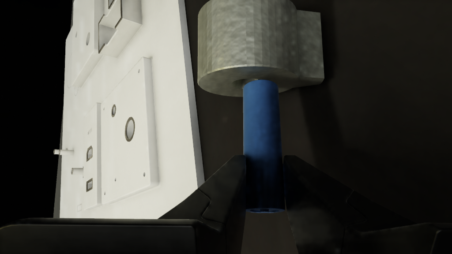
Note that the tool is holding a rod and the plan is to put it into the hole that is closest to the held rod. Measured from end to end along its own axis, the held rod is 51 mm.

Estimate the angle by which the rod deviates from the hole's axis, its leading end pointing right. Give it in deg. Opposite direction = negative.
0
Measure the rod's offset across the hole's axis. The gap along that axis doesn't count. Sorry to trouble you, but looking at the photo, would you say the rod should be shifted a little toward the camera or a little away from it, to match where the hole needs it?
away
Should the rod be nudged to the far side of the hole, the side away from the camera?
Yes
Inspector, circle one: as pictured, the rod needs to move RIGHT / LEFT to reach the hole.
Left
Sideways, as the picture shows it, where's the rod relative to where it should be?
Too far right
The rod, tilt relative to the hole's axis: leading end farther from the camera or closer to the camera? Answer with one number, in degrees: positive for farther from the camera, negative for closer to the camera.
13
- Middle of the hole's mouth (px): [248, 84]
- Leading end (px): [260, 86]
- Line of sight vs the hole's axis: 73°
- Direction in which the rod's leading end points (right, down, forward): [0.01, -0.93, 0.37]
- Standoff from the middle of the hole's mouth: 3.5 mm
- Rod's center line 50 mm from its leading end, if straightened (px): [263, 210]
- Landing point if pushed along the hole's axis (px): [260, 78]
